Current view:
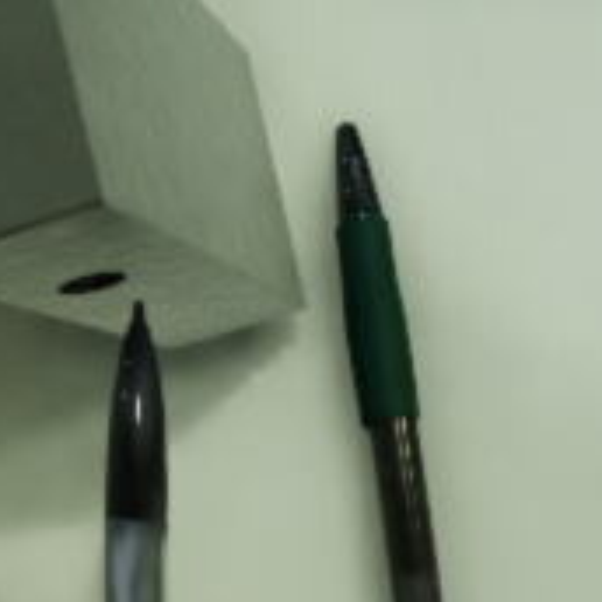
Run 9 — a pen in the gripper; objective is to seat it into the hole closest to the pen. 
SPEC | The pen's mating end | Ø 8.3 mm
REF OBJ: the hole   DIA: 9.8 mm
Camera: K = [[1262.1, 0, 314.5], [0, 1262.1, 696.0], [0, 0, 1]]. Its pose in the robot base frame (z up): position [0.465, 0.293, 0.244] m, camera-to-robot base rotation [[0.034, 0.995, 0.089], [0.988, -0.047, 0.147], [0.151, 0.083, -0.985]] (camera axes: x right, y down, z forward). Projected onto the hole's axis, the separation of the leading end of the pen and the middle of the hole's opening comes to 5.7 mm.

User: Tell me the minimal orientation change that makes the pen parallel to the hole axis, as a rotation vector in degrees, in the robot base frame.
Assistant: [0, -1, 15]
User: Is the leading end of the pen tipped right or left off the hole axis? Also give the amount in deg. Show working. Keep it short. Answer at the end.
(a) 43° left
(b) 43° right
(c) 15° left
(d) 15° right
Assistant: Leading end at (138, 302)
30 mm back along its center line: (135, 532)
If it were straight, that would be at (194, 525)
The difference has a component of 58.6 px left
At about 7.49 px/mm, that's 58.6 / 7.49 = 7.8 mm
Its tail end leans asin(7.8 / 30) = 15° that way, so its leading end points right
So: d
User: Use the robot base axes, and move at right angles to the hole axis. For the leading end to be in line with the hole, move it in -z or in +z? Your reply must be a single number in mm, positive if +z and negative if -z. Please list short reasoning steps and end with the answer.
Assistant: Move right ≈ -5.4 mm, along [-0.20, 0.98, 0.05]
Move away from the camera ≈ 9.0 mm, along [-0.01, 0.05, -1.00]
z: -5.4 × 0.05 + 9.0 × -1.0 = -9.3 mm
So: -9.3
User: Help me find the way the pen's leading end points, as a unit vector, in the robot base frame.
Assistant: [-1.00, 0.06, 0.02]
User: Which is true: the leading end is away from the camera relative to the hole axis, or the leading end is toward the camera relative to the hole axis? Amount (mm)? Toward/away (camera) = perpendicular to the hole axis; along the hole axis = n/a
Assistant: 9.0 mm toward
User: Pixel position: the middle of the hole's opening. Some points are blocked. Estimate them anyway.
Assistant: (92, 283)
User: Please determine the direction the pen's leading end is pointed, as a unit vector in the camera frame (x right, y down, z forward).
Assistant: [0.03, -0.99, -0.10]
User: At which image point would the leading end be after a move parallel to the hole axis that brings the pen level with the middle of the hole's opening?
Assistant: (128, 258)
